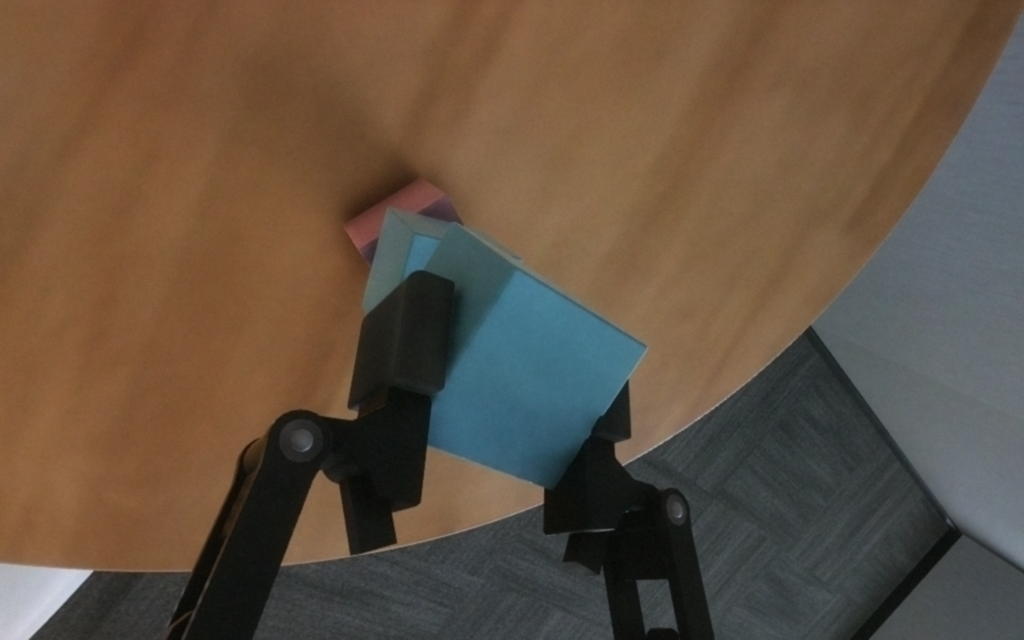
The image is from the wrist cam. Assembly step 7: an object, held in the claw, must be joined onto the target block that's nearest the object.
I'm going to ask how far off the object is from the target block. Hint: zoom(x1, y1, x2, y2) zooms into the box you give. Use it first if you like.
zoom(250, 160, 640, 550)
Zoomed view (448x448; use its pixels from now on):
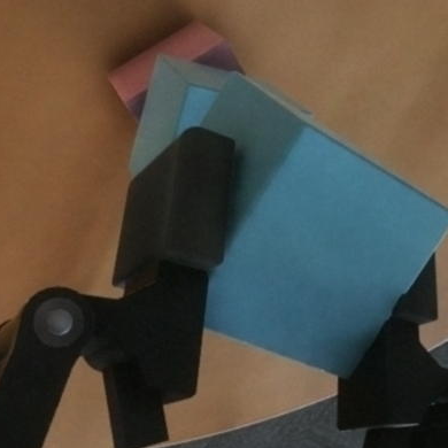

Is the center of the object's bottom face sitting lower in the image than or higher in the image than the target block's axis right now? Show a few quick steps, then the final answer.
Leading end at [256, 184], target block at [234, 163]
Gap along the axis ≈ 29.5 mm
Pushed straight on, it lands at [210, 132]
Its miss has a component of 34.2 px toward the top of the picture
Scale that way ≈ 4.33 px/mm
Offset = 34.2 / 4.33 = 7.9 mm
Answer: higher

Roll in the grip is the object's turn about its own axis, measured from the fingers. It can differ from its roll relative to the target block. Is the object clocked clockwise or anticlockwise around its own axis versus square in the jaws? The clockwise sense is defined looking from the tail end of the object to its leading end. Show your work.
Across its leading end, its midline runs from [212, 255] to [302, 111]
Square in the fingers, that would run from [222, 259] to [292, 107]
So it's rolled about 8° clockwise
Answer: clockwise

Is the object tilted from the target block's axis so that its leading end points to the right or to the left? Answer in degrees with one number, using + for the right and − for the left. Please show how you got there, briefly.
Leading end at [256, 184]
30 mm back along its center line: [328, 265]
If it were straight, that would be at [330, 267]
The difference has a component of 2.0 px to the left
At about 6.81 px/mm, that's 2.0 / 6.81 = 0.3 mm
Its tail end leans asin(0.3 / 30) = 1° that way, so its leading end points to the right
Answer: 1

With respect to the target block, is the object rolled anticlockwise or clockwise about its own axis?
clockwise

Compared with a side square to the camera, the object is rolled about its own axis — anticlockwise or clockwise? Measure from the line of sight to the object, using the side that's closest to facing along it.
anticlockwise

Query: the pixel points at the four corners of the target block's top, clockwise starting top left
[187, 82], [315, 113], [275, 233], [150, 216]

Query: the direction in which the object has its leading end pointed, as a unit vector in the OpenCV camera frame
[-0.38, -0.36, 0.85]

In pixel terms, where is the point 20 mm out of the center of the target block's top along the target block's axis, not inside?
[266, 199]
